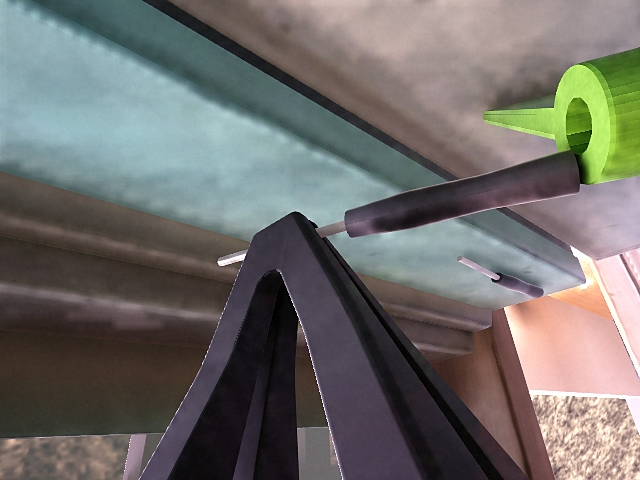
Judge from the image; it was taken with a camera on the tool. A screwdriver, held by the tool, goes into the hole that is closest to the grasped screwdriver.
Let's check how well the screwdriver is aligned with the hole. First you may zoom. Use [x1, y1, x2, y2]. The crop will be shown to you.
[400, 20, 640, 260]
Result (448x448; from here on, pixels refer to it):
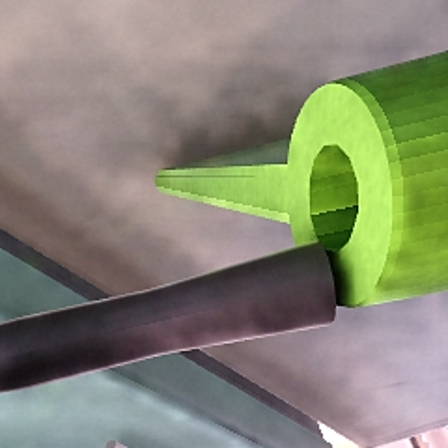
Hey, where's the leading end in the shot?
[322, 282]
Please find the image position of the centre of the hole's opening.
[331, 199]
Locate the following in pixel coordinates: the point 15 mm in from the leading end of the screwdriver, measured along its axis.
[137, 320]
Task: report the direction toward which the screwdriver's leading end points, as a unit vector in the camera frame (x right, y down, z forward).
[0.89, -0.16, -0.43]
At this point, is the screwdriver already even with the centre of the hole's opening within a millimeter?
Yes
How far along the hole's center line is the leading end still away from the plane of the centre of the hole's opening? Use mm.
0.7 mm
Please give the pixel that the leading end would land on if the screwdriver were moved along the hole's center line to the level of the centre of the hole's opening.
[332, 280]
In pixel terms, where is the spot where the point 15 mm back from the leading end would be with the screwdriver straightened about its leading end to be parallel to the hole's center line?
[138, 318]
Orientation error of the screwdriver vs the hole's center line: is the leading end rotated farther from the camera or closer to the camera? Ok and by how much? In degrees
10° closer
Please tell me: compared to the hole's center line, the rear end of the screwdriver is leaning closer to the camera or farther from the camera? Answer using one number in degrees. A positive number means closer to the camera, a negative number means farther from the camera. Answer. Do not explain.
-10
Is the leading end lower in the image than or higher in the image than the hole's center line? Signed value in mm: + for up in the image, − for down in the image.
-6.7
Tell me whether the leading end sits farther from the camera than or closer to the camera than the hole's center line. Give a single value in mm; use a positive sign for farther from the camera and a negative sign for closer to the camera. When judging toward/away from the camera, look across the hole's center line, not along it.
1.7
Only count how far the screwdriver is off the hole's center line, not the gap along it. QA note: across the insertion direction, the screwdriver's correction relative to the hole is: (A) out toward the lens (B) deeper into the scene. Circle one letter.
A
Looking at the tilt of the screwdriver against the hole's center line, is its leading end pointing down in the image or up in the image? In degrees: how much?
1° up
